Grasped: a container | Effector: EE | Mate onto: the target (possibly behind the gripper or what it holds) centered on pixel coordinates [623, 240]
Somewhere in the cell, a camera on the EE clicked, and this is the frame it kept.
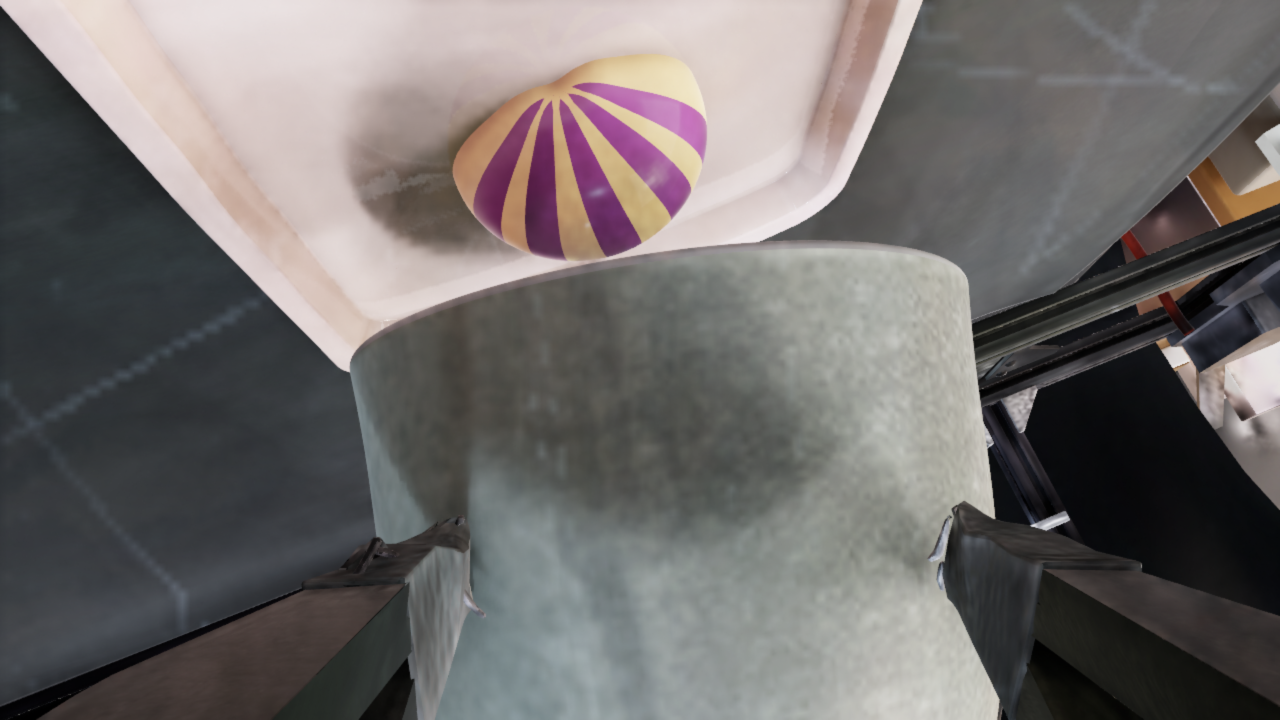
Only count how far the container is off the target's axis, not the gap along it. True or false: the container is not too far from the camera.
False
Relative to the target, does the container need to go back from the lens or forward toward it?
Forward toward the lens, 4.6 mm.
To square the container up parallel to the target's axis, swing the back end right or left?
Right
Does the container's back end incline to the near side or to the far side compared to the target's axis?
Far side
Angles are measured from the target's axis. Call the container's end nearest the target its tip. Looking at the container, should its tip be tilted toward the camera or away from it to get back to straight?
away
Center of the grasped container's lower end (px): (661, 333)
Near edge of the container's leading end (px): (611, 251)
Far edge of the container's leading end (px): (688, 378)
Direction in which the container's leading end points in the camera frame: [-0.13, -0.97, 0.19]
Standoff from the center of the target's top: 20.8 mm
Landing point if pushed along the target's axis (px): (624, 249)
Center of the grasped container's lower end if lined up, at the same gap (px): (661, 325)
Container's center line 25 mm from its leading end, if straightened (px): (708, 441)
